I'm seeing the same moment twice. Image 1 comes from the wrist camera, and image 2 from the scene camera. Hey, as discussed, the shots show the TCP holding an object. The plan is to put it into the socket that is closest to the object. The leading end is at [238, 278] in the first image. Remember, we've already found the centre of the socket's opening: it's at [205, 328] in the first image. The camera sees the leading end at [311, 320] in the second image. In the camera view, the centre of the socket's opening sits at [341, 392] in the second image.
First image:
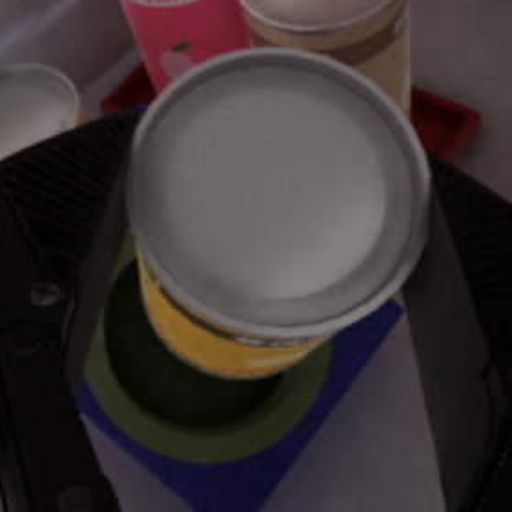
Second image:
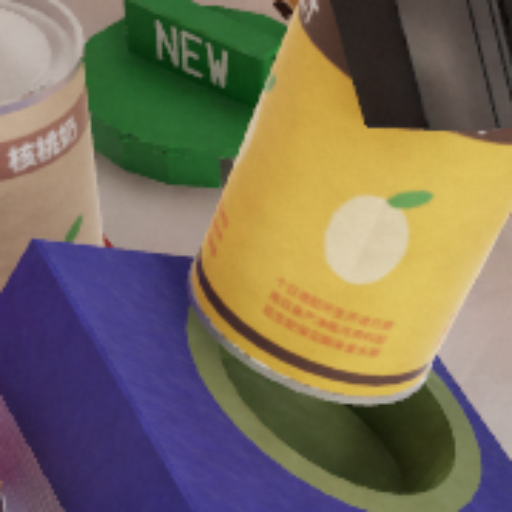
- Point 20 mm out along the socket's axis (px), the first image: [211, 328]
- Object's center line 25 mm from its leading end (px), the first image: [245, 259]
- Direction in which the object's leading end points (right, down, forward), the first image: [0.02, 0.36, 0.93]
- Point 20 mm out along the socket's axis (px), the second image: [385, 332]
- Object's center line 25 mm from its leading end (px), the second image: [350, 236]
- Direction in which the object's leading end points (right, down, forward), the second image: [-0.45, 0.72, 0.52]
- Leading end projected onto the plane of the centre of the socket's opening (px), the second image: [299, 337]
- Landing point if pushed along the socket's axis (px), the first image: [235, 279]
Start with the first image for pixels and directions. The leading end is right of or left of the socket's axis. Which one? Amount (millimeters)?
10 mm right
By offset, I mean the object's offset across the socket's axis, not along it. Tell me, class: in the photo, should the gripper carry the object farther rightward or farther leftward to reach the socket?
It should carry it farther leftward.
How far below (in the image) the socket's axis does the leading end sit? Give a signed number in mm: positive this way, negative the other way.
-15
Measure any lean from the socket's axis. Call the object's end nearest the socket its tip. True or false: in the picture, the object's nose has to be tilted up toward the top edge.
True
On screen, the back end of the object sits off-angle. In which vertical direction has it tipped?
Up
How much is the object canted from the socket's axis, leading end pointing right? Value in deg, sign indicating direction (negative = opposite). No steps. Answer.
3
